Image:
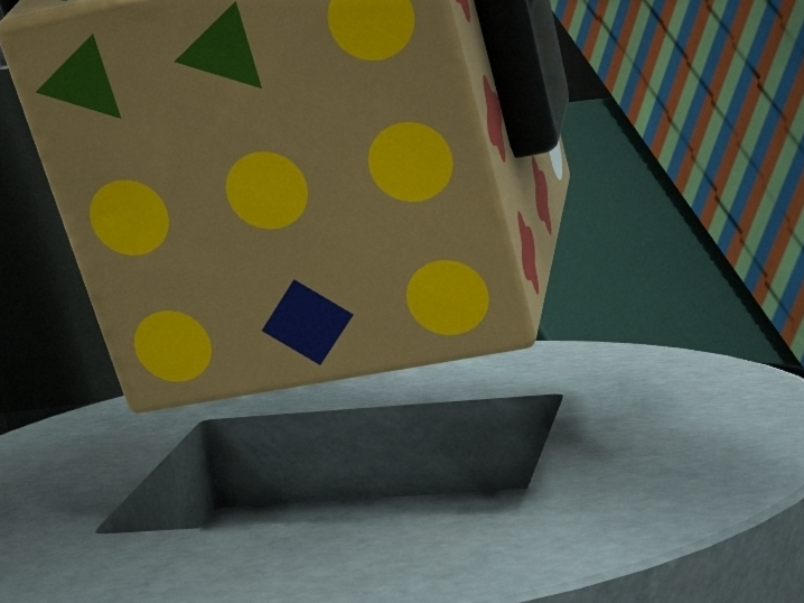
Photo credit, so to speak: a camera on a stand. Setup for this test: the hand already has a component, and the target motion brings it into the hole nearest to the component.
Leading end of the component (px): (361, 293)
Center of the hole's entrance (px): (342, 459)
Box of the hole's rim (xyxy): [91, 393, 564, 534]
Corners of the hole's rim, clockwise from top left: (201, 419), (564, 393), (519, 508), (91, 534)
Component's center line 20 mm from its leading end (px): (325, 167)
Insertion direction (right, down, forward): [0.13, 0.96, 0.25]
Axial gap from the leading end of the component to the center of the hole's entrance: 25.8 mm
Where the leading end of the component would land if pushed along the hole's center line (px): (383, 463)

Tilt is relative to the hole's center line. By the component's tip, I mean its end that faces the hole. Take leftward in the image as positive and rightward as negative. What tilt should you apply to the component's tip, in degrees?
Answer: 9°

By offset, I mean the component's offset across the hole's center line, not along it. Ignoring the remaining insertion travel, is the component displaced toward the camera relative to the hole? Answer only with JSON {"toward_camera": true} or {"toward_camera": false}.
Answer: {"toward_camera": true}

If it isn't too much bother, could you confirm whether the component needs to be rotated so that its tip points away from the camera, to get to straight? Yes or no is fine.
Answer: No

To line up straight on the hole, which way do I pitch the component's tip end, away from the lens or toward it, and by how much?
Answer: Toward the lens, 12°

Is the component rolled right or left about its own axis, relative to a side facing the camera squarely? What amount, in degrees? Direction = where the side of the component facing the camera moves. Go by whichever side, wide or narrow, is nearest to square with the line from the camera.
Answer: 16° left

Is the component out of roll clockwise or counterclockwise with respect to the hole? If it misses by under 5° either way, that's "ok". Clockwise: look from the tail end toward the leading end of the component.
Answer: ok

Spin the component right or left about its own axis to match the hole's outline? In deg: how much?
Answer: 1° right
